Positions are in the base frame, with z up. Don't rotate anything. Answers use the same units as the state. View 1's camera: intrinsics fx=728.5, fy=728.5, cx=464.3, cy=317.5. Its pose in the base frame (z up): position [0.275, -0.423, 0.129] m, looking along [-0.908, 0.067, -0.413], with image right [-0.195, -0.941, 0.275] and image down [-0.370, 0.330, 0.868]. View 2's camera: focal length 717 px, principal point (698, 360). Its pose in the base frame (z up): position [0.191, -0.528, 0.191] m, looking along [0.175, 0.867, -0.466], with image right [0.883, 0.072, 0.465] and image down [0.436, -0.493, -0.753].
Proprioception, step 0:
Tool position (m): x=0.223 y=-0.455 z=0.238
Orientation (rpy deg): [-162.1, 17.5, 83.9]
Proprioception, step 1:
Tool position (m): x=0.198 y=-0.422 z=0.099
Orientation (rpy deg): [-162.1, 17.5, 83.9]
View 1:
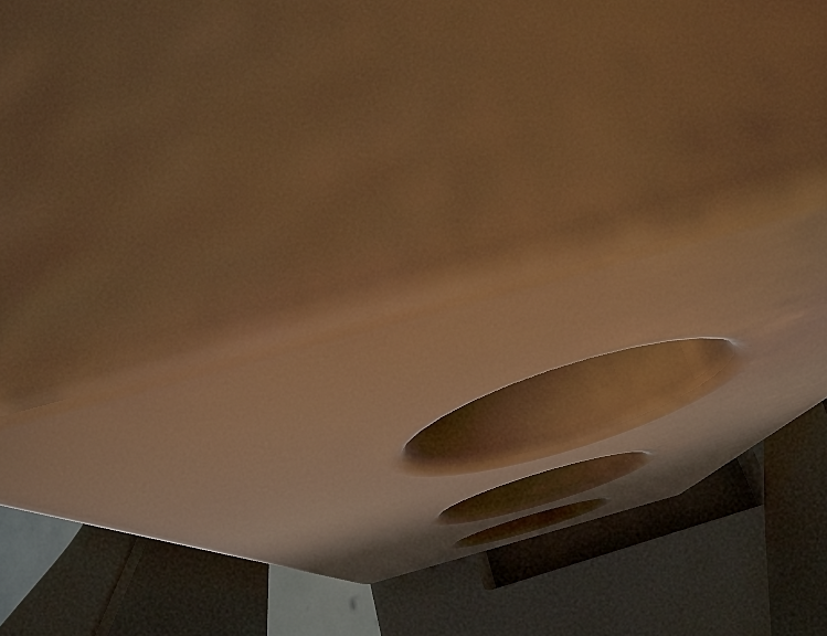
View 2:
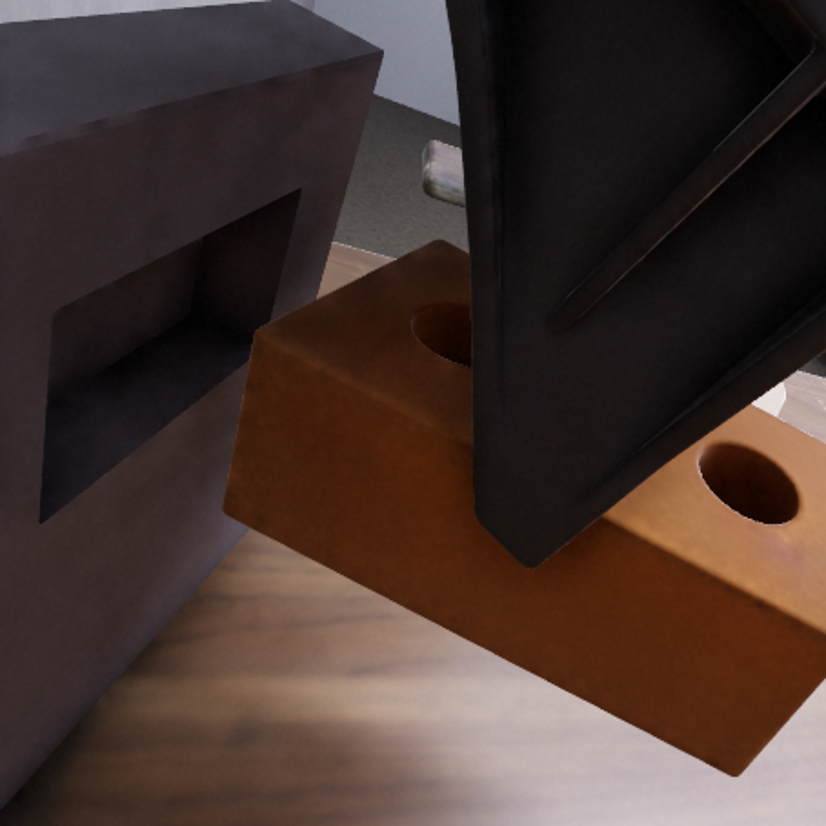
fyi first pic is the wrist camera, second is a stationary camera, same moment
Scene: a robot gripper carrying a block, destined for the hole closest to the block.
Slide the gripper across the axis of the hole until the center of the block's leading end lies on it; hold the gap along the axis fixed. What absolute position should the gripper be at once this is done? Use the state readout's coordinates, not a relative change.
x=0.198 y=-0.437 z=0.103
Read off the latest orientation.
[-162.1, 17.5, 83.9]
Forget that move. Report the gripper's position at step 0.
x=0.223 y=-0.455 z=0.238
